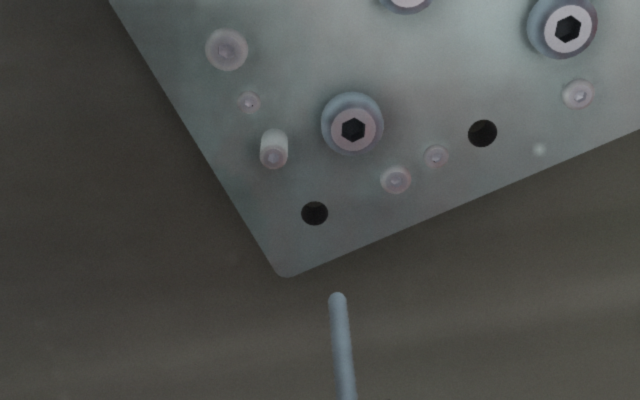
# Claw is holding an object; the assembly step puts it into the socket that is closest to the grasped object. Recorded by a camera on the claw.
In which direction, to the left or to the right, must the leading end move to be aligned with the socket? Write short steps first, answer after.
Leading end at [336, 298], socket at [314, 213]
Gap along the axis ≈ 30.3 mm
Pushed straight in, it lands at [329, 221]
Its miss has a component of 14.3 px to the right
Scale that way ≈ 4.55 px/mm
Offset = 14.3 / 4.55 = 3.1 mm
Answer: left
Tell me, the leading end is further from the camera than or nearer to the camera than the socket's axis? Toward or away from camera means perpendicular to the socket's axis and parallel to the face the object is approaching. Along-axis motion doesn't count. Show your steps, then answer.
Leading end at [336, 298], socket at [314, 213]
Gap along the axis ≈ 30.3 mm
Pushed straight in, it lands at [329, 221]
Its miss has a component of 8.9 px further from the camera
Scale that way ≈ 4.03 px/mm
Offset = 8.9 / 4.03 = 2.2 mm
Answer: further
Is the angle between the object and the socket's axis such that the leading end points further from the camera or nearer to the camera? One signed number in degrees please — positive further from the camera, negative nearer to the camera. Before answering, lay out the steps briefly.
If it were straight, the object would be seen about 34° from end-on
It's seen about 35° from end-on
Its back end leans 35 - 34 = 1° further from the camera, so its leading end points nearer to the camera
Answer: -1
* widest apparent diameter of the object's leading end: 19 px
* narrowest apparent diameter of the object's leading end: 16 px
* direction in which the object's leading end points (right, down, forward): [-0.04, -0.46, 0.89]
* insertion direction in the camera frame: [-0.03, -0.44, 0.90]
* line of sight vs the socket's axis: 27°
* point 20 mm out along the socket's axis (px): [317, 260]
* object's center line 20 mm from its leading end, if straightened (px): [343, 370]
